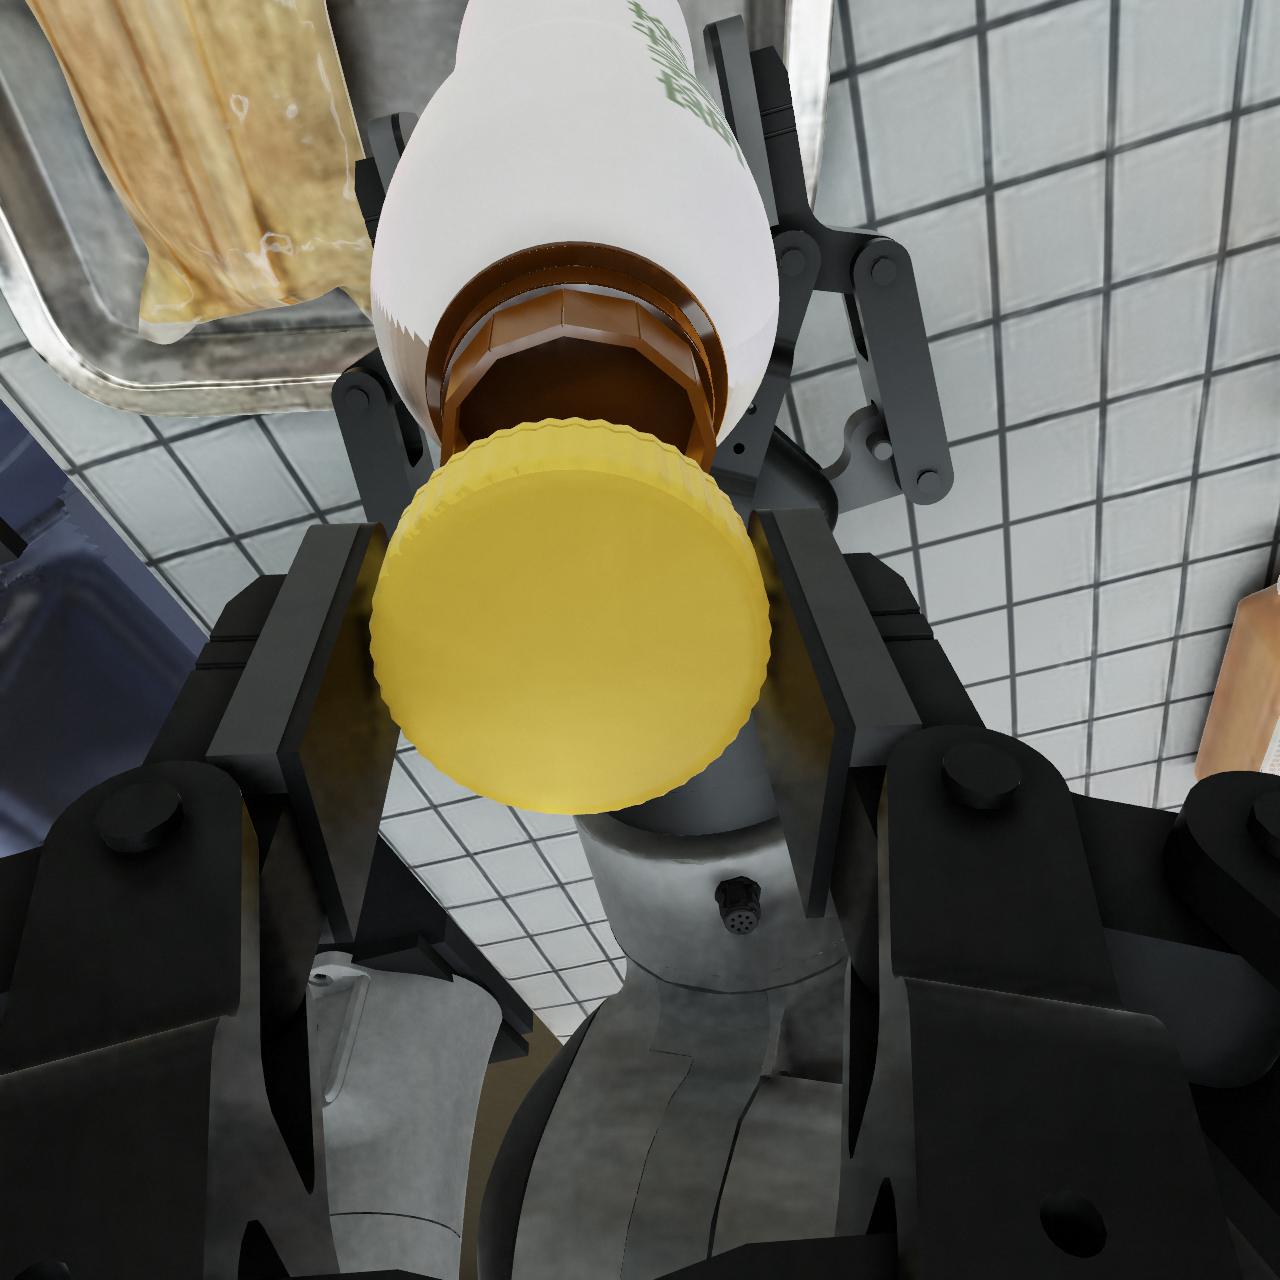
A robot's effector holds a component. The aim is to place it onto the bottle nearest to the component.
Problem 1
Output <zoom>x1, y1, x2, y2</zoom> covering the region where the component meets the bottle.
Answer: <zoom>250, 200, 860, 810</zoom>
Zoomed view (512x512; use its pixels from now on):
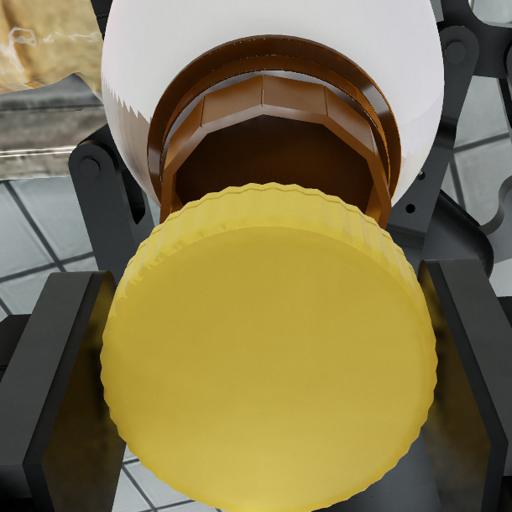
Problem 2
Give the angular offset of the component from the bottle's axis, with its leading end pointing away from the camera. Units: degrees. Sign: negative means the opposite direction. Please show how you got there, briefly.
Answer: If it were straight, the component would be seen about 40° from end-on
It's seen about 25° from end-on
Its back end leans 40 - 25 = 15° toward the camera, so its leading end points away from the camera
Answer: 15
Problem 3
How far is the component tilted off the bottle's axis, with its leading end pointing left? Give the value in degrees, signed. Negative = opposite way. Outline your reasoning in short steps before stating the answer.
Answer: Leading end at x=271, y=335
10 mm back along its center line: x=271, y=371
If it were straight, that would be at x=271, y=389
The difference has a component of 0.3 px left
At about 8.48 px/mm, that's 0.3 / 8.48 = 0.0 mm
Its back end leans asin(0.0 / 10) = 0° that way
Answer: 0
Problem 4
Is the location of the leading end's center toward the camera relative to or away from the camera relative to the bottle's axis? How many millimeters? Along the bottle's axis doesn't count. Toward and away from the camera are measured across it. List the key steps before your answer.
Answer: Leading end at x=271, y=335, bottle at x=275, y=215
Gap along the axis ≈ 23.4 mm
Pushed straight on, it lands at x=271, y=234
Its miss has a component of 18.8 px away from the camera
Scale that way ≈ 5.78 px/mm
Offset = 18.8 / 5.78 = 3.3 mm
Answer: away, 3.3 mm
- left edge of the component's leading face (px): x=114, y=335
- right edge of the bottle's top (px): x=390, y=217
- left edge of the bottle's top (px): x=158, y=214
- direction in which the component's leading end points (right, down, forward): [-0.06, -0.45, 0.89]
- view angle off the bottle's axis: 32°
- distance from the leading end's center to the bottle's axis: 3.3 mm
